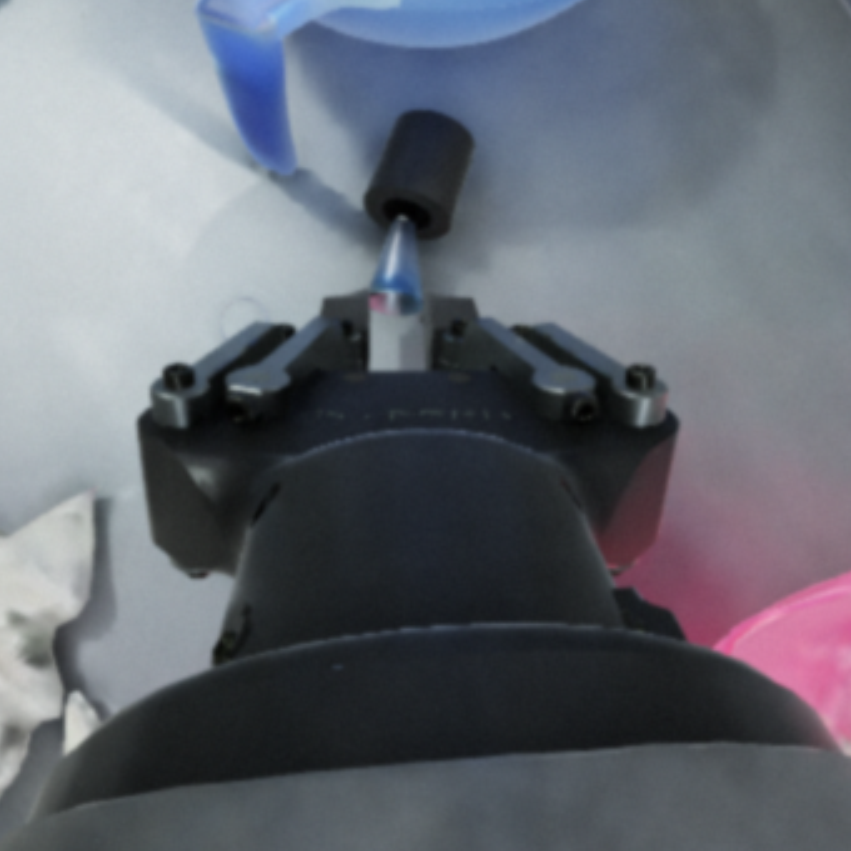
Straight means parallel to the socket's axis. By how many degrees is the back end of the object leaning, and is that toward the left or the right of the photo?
12°, toward the right.
